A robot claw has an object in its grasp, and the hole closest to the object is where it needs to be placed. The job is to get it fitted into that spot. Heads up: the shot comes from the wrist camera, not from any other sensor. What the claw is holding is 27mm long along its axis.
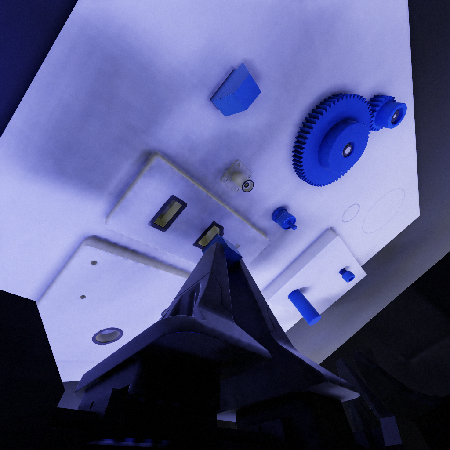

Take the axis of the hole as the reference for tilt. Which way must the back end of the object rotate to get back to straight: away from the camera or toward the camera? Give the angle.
Away from the camera, 15°
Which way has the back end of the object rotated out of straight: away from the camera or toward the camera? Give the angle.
Toward the camera, 15°
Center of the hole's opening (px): (210,237)
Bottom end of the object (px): (213,244)
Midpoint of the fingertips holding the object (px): (220,252)
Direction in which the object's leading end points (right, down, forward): [-0.28, -0.35, 0.89]
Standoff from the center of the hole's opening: 8 mm
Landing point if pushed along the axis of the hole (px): (209,237)
